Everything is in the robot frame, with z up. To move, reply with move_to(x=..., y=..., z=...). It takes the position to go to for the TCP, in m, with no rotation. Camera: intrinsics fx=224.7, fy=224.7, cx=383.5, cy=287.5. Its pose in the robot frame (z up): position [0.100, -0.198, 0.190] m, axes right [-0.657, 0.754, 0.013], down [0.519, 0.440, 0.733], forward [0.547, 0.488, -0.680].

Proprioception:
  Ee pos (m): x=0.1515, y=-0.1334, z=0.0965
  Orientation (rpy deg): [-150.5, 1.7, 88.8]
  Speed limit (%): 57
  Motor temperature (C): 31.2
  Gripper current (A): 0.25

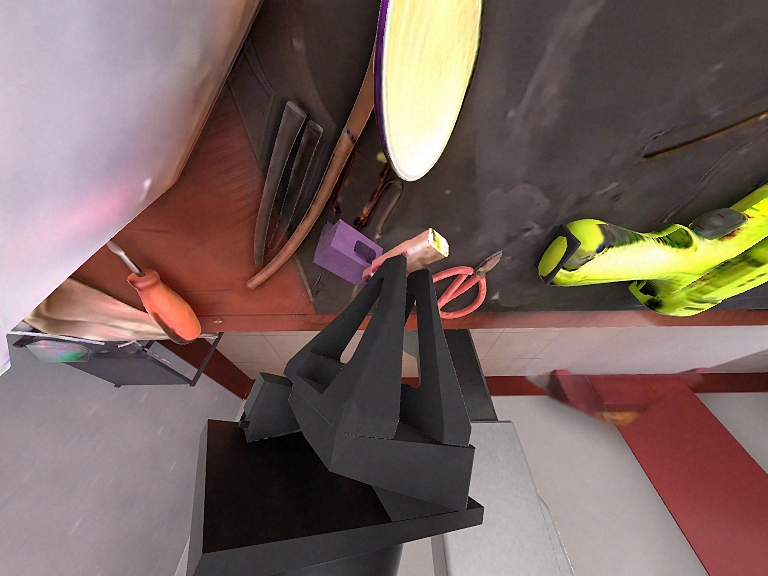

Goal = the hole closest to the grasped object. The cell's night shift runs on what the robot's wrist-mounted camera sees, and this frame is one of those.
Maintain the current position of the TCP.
move_to(x=0.1515, y=-0.1334, z=0.0965)
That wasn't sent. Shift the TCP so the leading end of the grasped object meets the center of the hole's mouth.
move_to(x=0.1479, y=-0.1405, z=0.0783)
